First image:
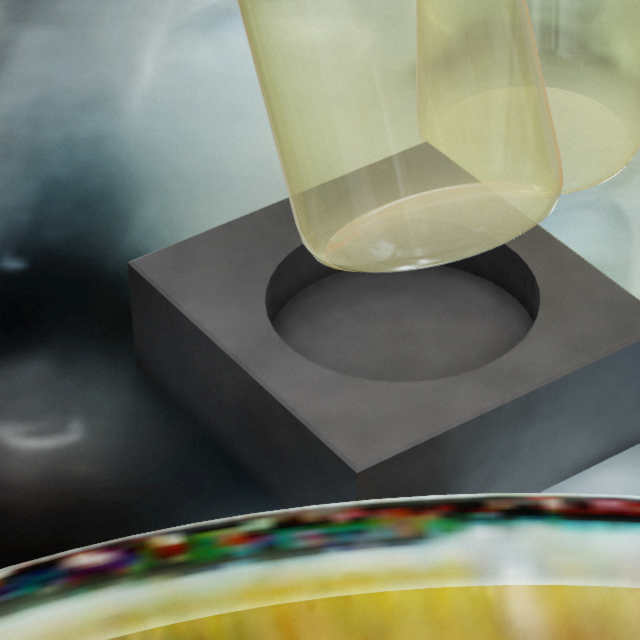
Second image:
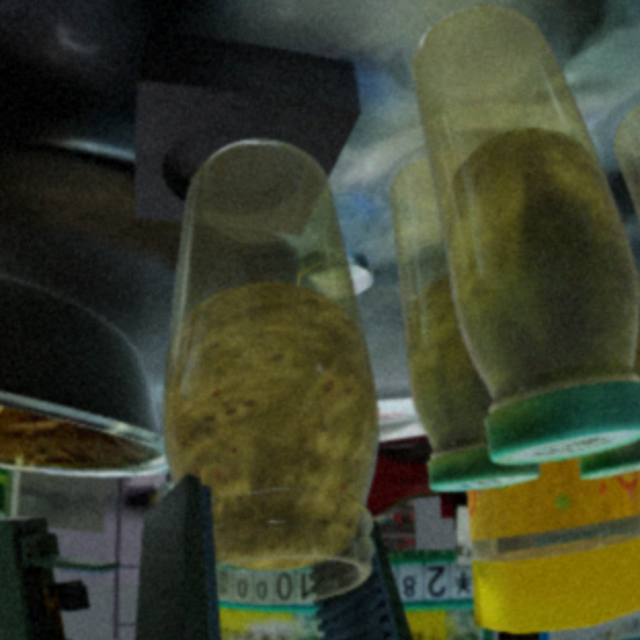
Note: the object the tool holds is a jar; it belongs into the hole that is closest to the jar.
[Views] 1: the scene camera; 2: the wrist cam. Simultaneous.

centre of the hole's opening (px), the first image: x=402, y=296
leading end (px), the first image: x=436, y=226
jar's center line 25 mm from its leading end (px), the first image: x=411, y=124
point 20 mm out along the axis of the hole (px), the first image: x=401, y=224
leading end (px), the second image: x=259, y=196
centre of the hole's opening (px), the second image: x=231, y=174
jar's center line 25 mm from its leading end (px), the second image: x=260, y=231
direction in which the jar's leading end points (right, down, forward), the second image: [-0.06, -0.68, 0.73]
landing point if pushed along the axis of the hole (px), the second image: x=259, y=173
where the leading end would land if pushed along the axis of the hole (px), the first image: x=436, y=271

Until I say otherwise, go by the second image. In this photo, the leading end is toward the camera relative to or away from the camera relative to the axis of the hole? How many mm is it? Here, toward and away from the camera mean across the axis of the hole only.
1 mm toward

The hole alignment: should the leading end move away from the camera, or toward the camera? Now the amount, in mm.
1 mm away

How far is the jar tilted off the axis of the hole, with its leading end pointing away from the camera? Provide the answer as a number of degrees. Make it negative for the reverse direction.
20

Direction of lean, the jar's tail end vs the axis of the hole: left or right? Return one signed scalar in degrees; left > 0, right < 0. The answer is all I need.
-1

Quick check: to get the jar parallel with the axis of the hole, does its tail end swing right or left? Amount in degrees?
1° left

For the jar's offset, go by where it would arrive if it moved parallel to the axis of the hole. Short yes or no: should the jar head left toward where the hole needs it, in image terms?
Yes

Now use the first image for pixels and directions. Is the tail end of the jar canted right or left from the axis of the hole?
left

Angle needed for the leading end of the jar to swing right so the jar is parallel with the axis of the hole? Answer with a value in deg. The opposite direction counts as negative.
-13
